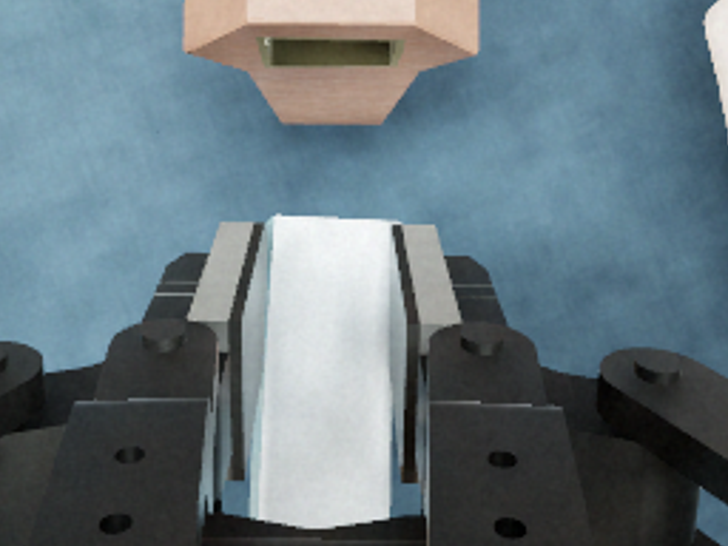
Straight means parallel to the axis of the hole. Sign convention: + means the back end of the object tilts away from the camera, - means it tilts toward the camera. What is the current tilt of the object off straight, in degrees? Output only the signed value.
-11.9

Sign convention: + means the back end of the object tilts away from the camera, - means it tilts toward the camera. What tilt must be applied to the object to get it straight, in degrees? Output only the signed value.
+11.9
